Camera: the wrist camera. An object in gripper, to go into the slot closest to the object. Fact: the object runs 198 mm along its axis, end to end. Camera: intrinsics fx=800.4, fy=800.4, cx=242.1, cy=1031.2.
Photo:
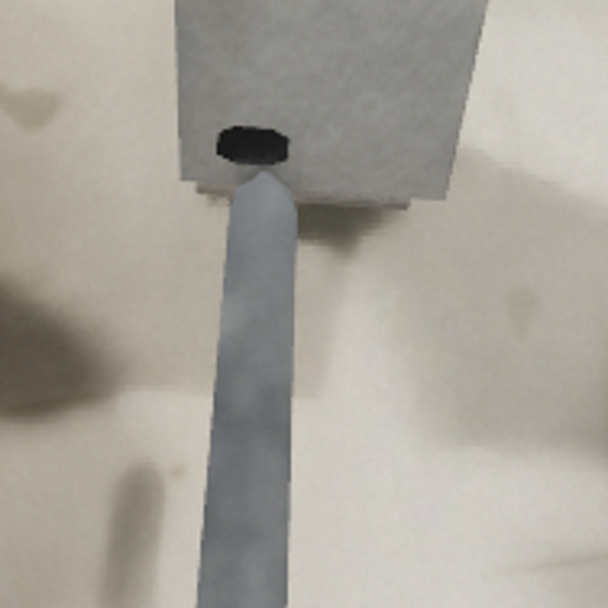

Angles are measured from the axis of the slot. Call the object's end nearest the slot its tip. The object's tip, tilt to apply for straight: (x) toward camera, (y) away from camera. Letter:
y
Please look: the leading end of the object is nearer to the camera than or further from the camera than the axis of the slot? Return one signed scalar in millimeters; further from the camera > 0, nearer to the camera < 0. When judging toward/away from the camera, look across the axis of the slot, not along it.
-2.5
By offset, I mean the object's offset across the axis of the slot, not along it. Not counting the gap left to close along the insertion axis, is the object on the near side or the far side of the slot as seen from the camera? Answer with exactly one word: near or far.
near
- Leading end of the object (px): [264, 186]
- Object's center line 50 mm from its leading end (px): [249, 464]
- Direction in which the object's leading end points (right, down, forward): [0.05, -0.99, 0.09]
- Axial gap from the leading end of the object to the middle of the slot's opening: 16.0 mm
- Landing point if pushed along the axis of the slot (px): [267, 127]
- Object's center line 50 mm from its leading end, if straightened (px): [253, 399]
